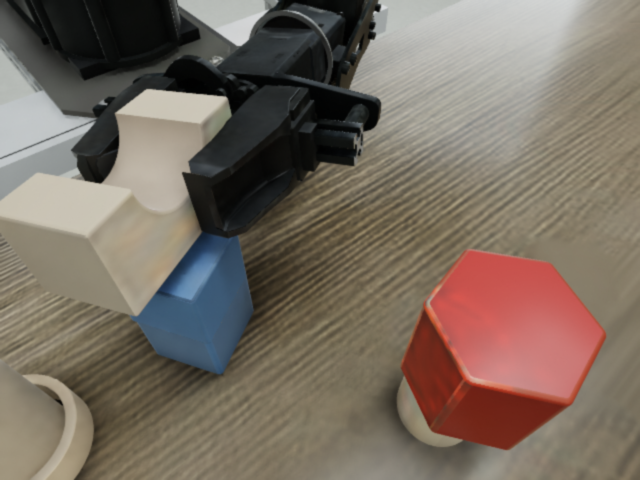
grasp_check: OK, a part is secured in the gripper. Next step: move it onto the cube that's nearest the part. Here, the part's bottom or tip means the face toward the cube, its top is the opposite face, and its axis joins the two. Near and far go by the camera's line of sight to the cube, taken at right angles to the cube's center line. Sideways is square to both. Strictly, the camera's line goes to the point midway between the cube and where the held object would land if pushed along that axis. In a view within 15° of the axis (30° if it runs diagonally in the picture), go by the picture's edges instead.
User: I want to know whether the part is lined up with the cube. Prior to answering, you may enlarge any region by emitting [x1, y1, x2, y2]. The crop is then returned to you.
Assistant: [0, 100, 350, 450]
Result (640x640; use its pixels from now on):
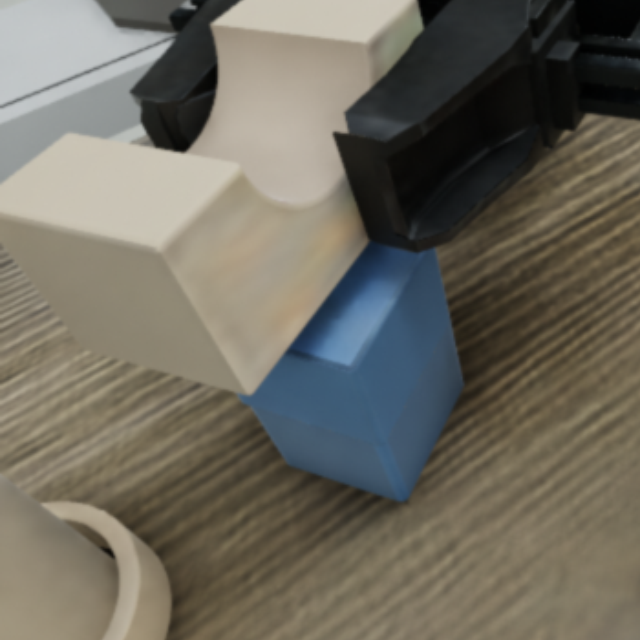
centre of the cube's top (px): (316, 276)
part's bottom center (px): (288, 233)
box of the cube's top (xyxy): [185, 193, 436, 375]
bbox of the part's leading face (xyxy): [85, 118, 448, 399]
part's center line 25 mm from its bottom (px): (231, 106)
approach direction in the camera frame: [-0.01, 0.62, 0.78]
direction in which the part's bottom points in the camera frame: [0.08, 0.72, 0.69]
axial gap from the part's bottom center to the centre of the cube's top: 5.9 mm
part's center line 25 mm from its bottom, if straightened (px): (240, 119)
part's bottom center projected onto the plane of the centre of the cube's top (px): (298, 256)
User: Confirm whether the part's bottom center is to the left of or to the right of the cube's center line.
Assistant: left
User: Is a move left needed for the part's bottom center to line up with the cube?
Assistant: no
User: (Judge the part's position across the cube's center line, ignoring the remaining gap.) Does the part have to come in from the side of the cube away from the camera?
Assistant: Yes
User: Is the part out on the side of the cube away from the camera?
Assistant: Yes
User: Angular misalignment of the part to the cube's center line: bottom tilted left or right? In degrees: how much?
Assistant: right, 1°
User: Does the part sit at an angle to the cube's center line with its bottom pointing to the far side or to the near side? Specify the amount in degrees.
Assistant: near side, 9°
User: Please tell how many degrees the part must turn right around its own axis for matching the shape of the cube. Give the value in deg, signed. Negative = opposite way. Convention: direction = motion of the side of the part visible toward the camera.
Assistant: 1
